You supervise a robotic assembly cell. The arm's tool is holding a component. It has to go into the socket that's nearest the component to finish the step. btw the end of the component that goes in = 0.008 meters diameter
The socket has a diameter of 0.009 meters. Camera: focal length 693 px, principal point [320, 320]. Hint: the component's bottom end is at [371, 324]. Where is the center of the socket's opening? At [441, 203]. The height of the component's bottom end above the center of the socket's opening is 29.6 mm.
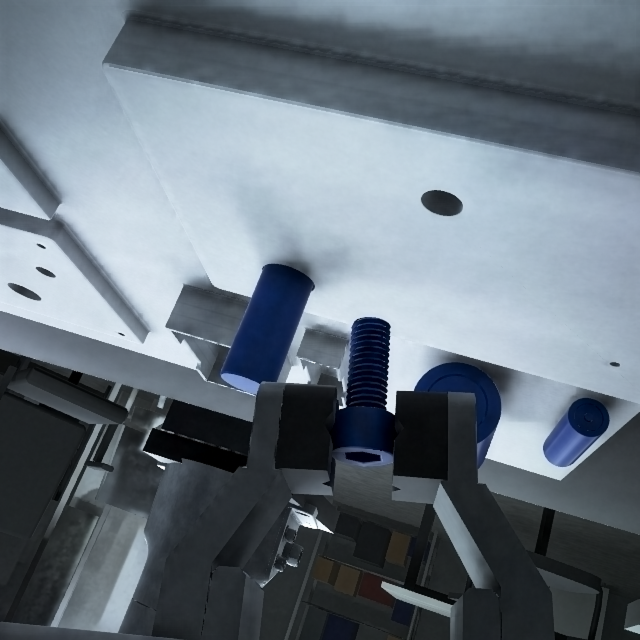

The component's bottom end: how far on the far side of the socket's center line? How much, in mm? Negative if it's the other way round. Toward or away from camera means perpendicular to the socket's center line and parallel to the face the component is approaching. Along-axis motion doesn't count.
5.4

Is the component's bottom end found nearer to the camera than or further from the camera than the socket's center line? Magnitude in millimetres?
Further, 5.4 mm

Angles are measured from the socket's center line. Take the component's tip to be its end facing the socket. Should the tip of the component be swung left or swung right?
It should be swung right.

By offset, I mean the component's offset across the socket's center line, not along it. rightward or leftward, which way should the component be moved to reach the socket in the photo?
rightward

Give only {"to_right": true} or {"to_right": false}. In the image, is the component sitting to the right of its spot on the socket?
{"to_right": false}

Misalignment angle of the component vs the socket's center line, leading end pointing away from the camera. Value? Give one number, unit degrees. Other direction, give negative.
6
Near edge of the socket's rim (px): [445, 192]
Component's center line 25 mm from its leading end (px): [363, 440]
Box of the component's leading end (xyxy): [351, 315, 391, 333]
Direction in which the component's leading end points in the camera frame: [0.09, -0.88, 0.46]
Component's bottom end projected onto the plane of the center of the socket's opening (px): [410, 208]
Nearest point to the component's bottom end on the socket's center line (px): [403, 324]
